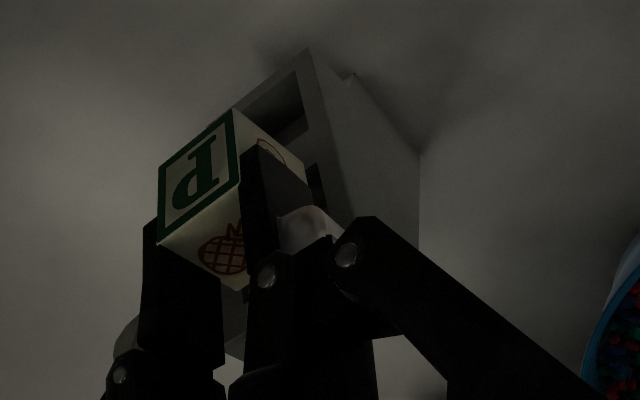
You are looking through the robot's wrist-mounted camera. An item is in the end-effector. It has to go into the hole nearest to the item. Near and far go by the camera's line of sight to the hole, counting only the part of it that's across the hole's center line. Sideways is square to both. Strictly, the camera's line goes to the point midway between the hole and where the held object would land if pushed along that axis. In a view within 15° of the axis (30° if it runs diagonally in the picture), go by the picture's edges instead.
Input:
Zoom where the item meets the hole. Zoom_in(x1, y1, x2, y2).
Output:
zoom_in(140, 90, 420, 370)
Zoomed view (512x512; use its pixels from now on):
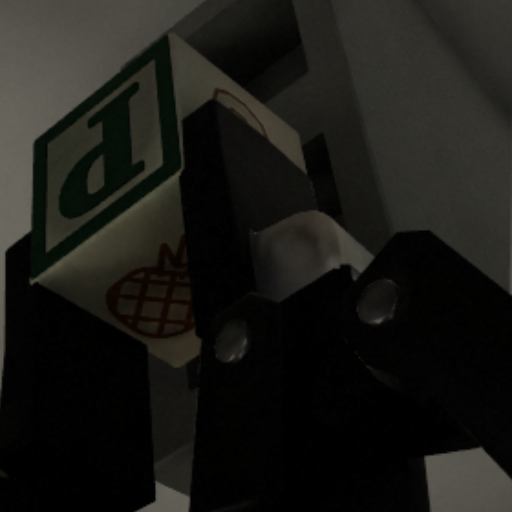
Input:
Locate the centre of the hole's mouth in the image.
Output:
x=258, y=257
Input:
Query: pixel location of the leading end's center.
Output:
x=242, y=249
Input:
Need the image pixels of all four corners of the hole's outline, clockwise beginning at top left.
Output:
x=174, y=236, x=323, y=131, x=359, y=284, x=189, y=392
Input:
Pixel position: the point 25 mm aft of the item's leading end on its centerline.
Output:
x=123, y=169
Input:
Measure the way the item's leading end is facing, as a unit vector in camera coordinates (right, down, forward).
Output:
[0.62, 0.48, 0.62]
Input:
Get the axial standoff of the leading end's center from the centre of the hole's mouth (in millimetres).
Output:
6.1 mm
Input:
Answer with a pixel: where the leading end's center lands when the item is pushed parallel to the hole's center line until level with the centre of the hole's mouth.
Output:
x=267, y=267
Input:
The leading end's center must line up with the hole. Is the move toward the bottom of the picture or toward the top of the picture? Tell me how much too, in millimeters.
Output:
up, 0.4 mm
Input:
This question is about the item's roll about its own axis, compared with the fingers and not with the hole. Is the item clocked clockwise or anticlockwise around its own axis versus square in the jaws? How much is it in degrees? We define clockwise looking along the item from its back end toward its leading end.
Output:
0 deg
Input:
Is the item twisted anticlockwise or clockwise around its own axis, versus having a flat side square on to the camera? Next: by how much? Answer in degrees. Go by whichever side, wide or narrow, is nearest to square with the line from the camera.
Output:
clockwise, 33 deg
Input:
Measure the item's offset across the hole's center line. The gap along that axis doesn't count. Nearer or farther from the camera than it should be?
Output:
nearer
